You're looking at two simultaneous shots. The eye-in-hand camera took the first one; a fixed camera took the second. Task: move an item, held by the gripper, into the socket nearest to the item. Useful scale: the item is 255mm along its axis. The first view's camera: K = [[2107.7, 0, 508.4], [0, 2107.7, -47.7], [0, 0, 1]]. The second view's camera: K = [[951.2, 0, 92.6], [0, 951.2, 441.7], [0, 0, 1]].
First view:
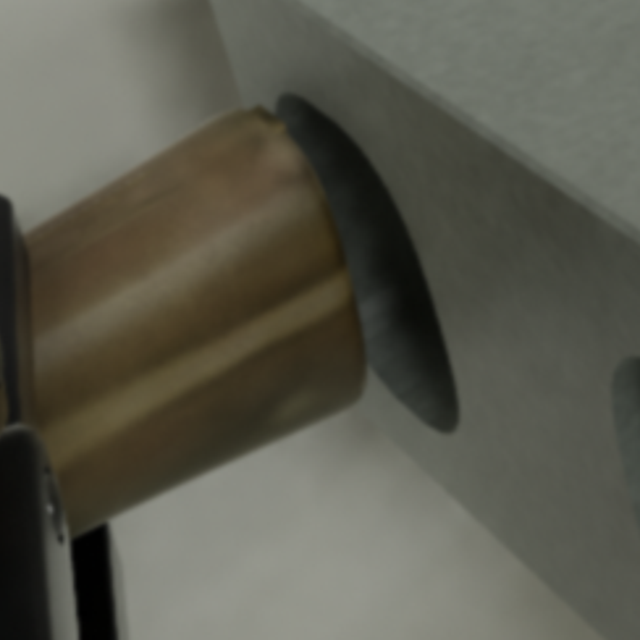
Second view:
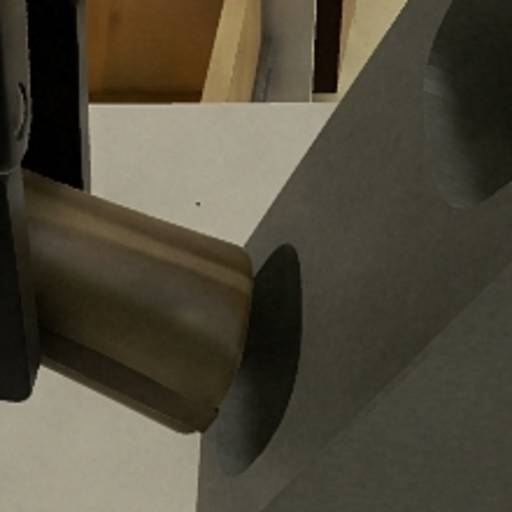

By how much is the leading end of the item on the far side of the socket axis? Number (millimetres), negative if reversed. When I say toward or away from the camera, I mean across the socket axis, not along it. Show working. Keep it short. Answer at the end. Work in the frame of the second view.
The second view: leading end at (224, 344), socket at (256, 358)
The first view: leading end at (308, 252), socket at (366, 266)
Let g be the gap along the axis, d the offset away from the second view's camera, and s the offset downward in the second view
s ≈ -0.4 mm
In the second view it looks 5.4 mm out along the axis: 0.94 g + 0.34 d = 5.4
In the first view it looks -4.1 mm across the axis (down is positive): -0.99 d + 0.1 s = -4.1
Solving: g = 4.3 mm, d = 4.1 mm
Answer: 4.1
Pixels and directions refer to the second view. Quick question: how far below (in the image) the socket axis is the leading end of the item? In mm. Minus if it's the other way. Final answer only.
-0.4
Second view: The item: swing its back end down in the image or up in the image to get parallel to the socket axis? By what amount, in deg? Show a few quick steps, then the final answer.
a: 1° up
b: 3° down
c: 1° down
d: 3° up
Leading end at (224, 344)
20 mm back along its center line: (104, 294)
If it were straight, that would be at (102, 303)
The difference has a component of 8.4 px up in the image
At about 6.76 px/mm, that's 8.4 / 6.76 = 1.2 mm
Its back end leans asin(1.2 / 20) = 3° that way, so its leading end points down in the image
Answer: b
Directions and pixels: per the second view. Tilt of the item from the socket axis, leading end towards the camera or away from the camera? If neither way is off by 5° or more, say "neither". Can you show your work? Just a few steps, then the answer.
Leading end at (224, 344)
20 mm back along its center line: (104, 294)
If it were straight, that would be at (102, 303)
The difference has a component of 0.9 px away from the camera
At about 1.16 px/mm, that's 0.9 / 1.16 = 0.8 mm
Its back end leans asin(0.8 / 20) = 2° that way, so its leading end points towards the camera
Answer: neither
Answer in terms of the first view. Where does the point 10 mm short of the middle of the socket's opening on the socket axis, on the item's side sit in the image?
(279, 318)
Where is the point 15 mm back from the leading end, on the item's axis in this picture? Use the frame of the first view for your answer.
(173, 322)
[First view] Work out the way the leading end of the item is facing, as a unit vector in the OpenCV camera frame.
[0.80, -0.37, 0.46]
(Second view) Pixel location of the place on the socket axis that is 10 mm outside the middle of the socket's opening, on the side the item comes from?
(195, 337)
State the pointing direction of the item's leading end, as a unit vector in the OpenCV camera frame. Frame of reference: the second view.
[0.92, 0.35, 0.18]
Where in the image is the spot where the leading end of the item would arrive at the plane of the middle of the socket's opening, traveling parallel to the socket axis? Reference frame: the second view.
(248, 353)
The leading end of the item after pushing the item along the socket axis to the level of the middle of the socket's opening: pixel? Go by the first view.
(345, 230)
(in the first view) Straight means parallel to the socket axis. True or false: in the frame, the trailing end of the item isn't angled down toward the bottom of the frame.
True
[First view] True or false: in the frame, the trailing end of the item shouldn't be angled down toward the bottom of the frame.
False
